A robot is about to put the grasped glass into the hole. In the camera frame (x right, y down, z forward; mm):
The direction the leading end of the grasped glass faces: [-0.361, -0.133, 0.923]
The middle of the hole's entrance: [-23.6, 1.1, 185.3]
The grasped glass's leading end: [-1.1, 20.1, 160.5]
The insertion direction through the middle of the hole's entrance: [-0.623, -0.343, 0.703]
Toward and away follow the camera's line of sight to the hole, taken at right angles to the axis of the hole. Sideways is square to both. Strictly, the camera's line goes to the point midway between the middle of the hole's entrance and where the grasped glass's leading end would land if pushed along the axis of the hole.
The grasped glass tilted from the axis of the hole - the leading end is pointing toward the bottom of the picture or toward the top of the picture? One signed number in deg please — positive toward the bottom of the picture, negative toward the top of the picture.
0.4
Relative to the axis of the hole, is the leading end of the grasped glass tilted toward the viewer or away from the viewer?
Away
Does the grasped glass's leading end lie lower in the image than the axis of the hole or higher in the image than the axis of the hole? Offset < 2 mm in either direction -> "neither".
Lower
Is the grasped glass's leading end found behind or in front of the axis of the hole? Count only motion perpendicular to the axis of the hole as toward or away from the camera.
Behind
